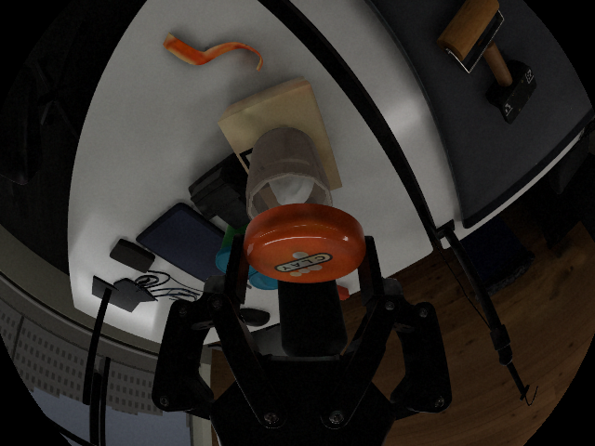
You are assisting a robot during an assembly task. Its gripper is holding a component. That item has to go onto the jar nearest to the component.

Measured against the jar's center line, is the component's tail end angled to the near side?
No
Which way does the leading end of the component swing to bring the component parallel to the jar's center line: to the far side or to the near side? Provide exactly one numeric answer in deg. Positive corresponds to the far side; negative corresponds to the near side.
8
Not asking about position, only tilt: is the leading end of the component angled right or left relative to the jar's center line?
Right
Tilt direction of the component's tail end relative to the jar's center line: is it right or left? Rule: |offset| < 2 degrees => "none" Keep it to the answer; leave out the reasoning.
Left
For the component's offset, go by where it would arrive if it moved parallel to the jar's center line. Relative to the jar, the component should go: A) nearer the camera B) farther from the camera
B
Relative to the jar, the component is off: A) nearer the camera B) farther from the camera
A
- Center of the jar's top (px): x=290, y=209
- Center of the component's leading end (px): x=304, y=241
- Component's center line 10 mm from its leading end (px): x=304, y=255
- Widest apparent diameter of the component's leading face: 118 px
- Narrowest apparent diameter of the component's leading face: 63 px
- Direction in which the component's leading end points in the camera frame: [0.03, -0.81, 0.59]
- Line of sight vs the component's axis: 59 degrees
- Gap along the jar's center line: 41 mm
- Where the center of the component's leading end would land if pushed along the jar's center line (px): x=298, y=199
